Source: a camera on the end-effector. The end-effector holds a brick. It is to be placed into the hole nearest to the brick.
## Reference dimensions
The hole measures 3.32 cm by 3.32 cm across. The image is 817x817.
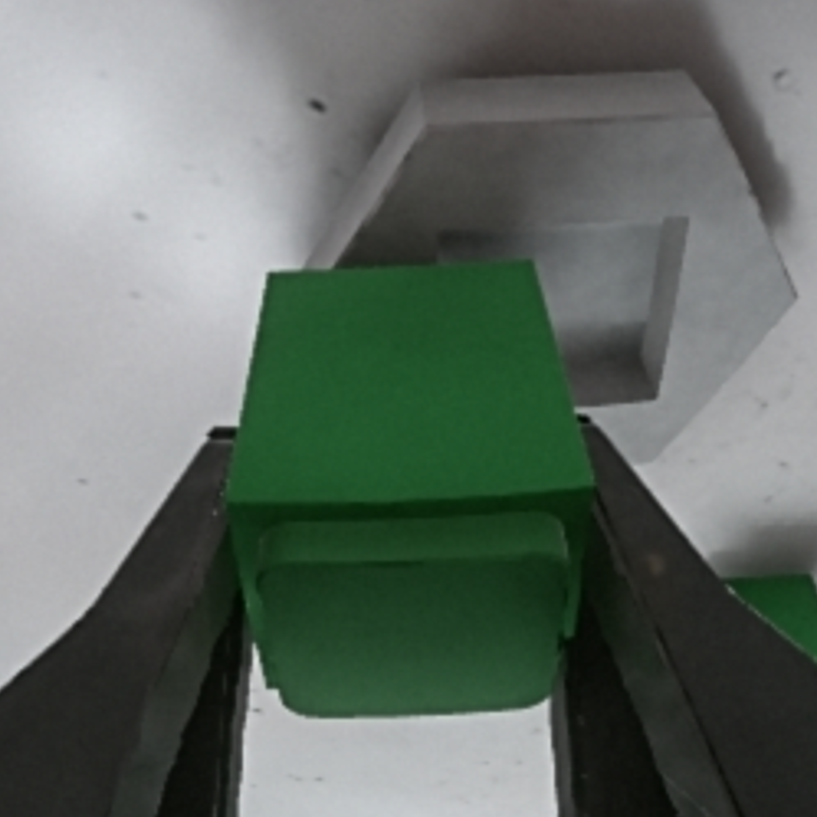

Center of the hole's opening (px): (557, 325)
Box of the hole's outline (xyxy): [434, 215, 690, 417]
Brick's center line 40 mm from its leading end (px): (414, 623)
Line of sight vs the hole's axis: 41°
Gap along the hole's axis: 9.1 mm
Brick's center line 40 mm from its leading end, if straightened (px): (417, 635)
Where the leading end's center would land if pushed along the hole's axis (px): (402, 325)
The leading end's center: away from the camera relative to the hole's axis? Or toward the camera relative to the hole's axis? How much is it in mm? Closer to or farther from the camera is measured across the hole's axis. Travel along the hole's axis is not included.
Toward, 4.7 mm
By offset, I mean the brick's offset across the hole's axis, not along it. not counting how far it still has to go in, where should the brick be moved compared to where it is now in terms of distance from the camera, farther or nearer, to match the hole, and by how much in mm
farther, 4.7 mm
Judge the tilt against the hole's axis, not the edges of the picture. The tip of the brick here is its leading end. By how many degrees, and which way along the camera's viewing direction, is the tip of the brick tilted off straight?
3° away from the camera
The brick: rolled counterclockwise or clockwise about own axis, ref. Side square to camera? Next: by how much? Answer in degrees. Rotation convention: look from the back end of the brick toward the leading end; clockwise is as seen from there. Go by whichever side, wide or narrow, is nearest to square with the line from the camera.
0°
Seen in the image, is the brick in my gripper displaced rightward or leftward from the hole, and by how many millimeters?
Leftward, 20.7 mm
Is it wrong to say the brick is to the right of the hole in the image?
Yes
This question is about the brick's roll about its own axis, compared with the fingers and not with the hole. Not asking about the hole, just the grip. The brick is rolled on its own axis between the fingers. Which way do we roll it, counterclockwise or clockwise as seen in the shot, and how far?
Clockwise, 2°
